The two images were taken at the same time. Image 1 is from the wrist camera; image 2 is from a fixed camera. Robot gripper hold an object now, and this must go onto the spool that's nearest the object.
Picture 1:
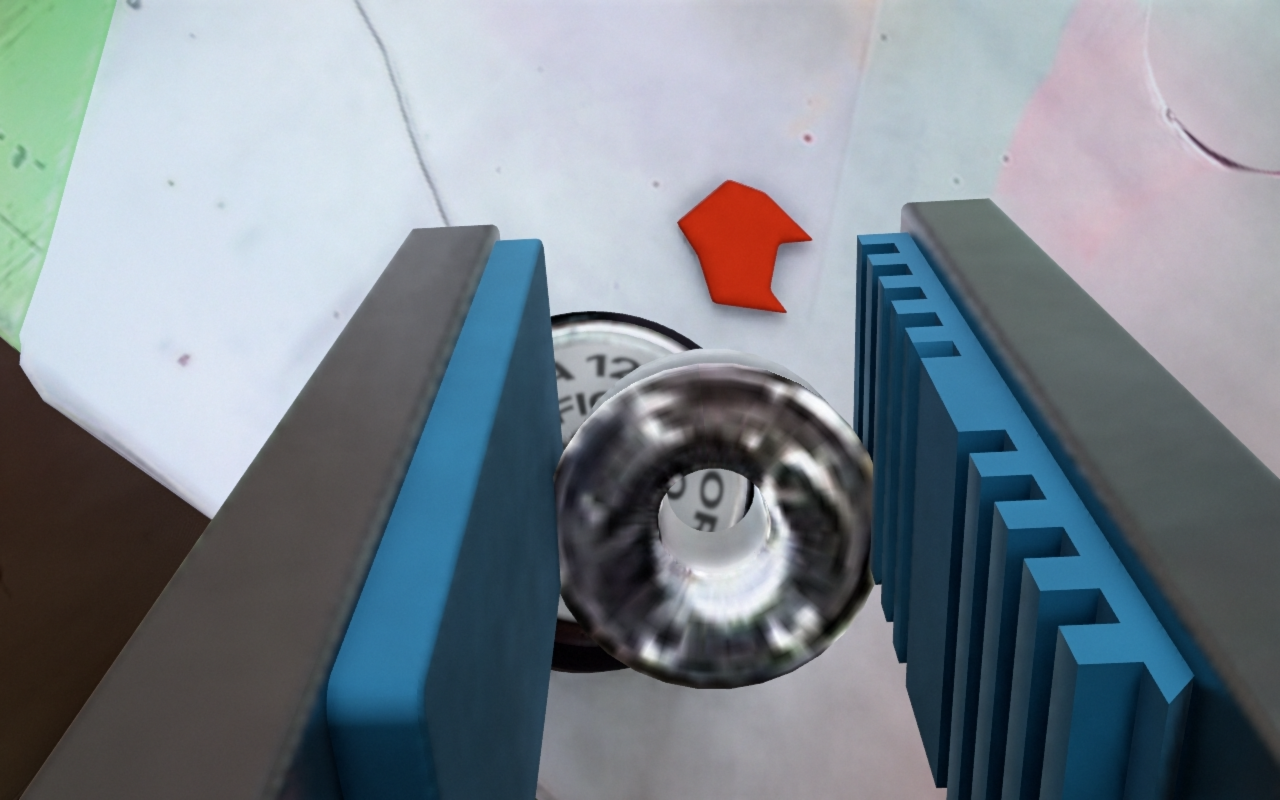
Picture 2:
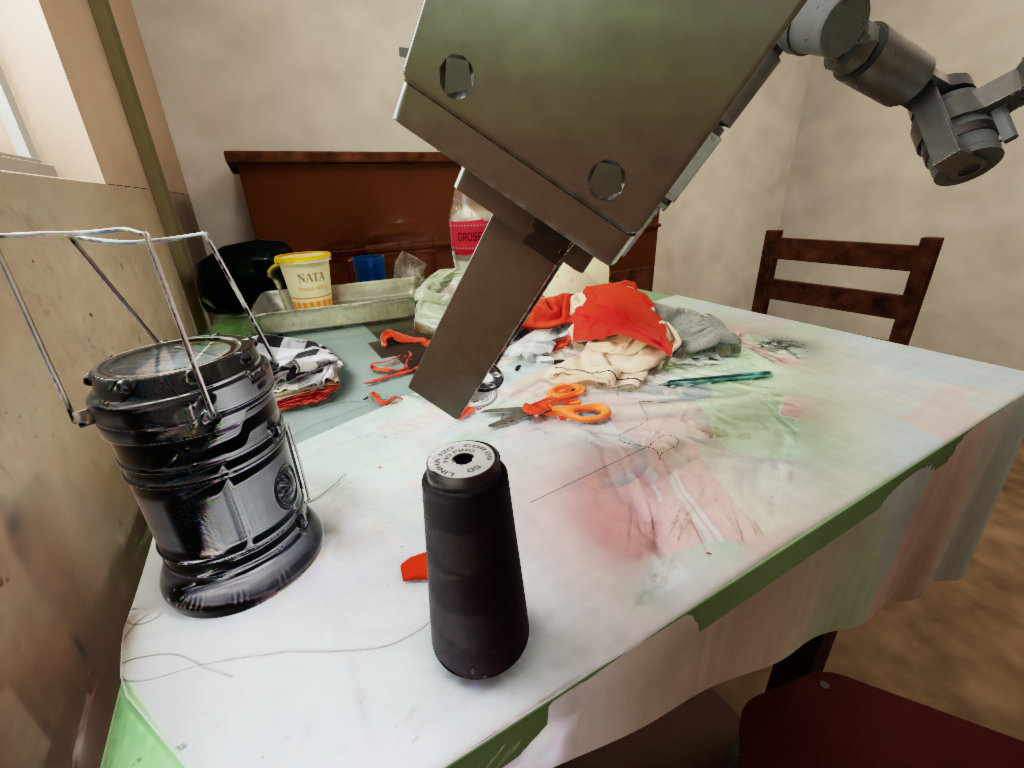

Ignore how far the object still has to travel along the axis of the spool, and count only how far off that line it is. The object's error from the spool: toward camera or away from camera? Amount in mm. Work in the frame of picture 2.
Away from camera, 5.0 mm.

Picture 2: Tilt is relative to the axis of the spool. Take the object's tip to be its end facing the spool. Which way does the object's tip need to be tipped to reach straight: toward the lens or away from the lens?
Toward the lens, by 15°.

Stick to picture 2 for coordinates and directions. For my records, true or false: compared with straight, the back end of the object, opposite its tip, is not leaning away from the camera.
True

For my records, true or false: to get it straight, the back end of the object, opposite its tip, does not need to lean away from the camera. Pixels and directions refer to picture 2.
False

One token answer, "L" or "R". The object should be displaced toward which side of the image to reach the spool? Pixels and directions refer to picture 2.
L

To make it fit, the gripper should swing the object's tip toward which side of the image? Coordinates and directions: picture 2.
Right

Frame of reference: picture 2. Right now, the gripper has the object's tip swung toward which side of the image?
Left
